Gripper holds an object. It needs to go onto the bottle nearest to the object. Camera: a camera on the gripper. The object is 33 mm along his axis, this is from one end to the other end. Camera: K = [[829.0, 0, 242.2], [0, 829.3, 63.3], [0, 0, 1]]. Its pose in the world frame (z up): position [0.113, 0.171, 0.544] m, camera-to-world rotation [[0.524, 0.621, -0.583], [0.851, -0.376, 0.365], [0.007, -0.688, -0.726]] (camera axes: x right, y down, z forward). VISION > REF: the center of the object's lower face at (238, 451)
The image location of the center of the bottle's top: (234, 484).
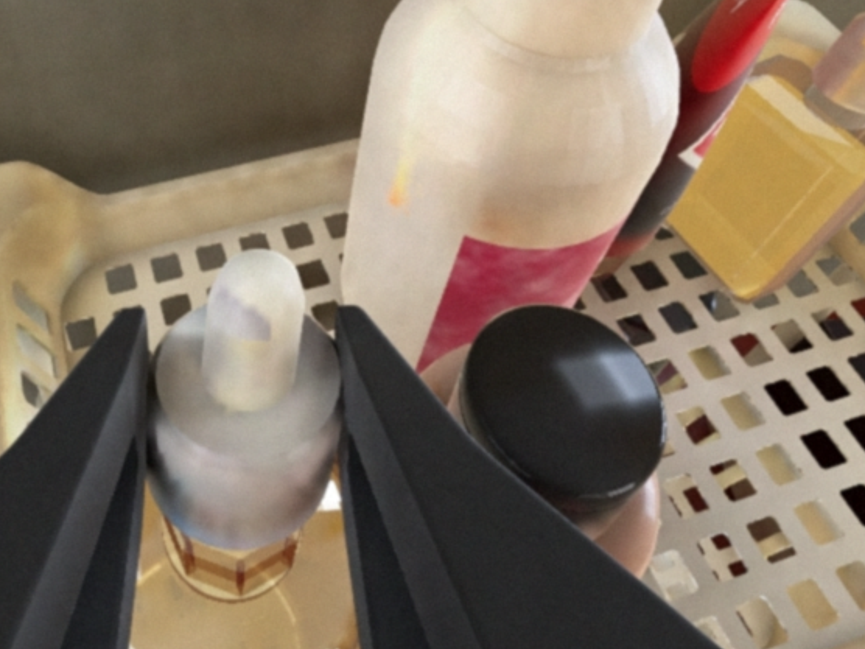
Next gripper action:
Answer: Tilt the object's top 11° to the near side, pivoting on its leading end. Shift the object 3.1 mm to the near side. Then guide it straight on.
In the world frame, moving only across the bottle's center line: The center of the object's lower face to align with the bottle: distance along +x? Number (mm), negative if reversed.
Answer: 2.4
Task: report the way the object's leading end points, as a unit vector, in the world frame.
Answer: [0.17, -0.10, -0.98]
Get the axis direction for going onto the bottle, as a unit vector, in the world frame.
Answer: [0.00, 0.00, -1.00]
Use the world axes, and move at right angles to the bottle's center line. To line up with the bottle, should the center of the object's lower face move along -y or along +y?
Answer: -y
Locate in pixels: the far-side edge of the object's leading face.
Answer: (239, 368)
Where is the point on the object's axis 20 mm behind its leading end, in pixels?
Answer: (239, 355)
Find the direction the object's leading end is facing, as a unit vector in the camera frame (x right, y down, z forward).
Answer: [0.00, 0.82, 0.57]
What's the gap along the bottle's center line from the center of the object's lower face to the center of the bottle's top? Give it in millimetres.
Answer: 3.2 mm
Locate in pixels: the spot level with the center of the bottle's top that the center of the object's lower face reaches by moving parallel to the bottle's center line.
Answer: (238, 459)
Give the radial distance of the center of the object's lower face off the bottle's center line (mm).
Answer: 3.1
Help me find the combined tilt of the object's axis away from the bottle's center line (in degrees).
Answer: 11
